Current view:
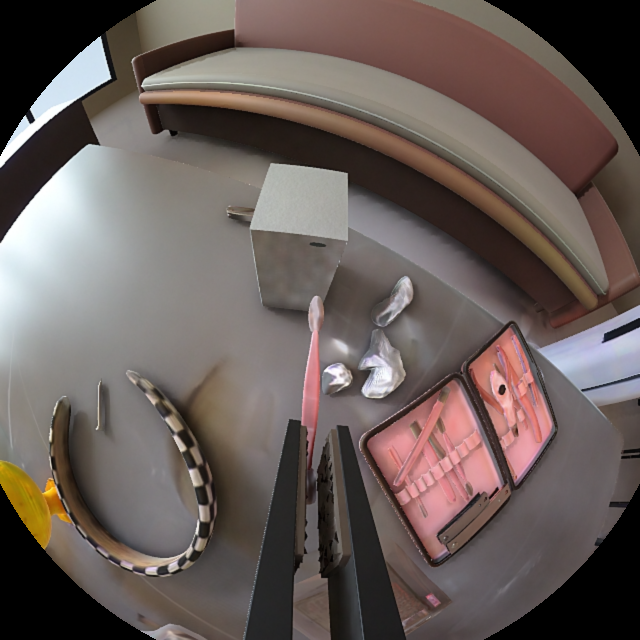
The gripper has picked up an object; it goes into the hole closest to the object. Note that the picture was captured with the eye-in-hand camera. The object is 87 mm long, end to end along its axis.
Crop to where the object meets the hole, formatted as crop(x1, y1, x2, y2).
crop(260, 180, 420, 340)
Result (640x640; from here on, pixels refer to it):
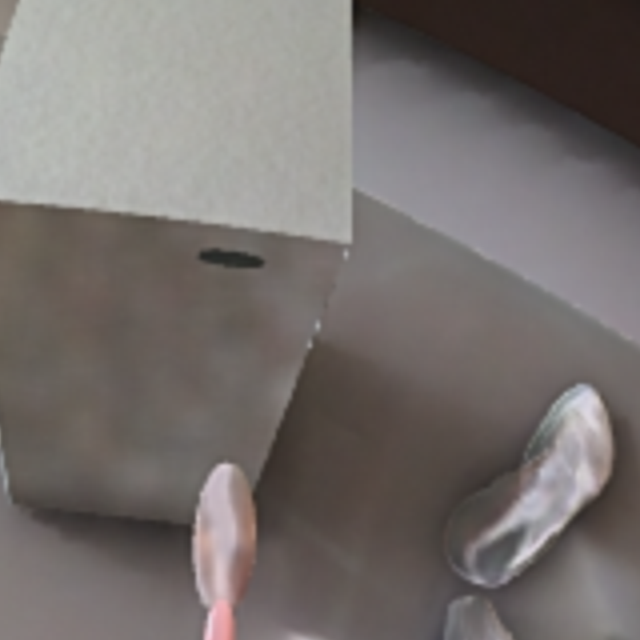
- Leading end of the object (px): [228, 466]
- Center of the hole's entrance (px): [231, 259]
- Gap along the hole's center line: 23 mm
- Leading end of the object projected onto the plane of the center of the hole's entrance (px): [241, 295]
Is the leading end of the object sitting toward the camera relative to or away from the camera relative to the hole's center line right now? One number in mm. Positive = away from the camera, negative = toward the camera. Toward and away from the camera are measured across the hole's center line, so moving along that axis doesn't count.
7
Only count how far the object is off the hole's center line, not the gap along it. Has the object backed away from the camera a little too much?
Yes
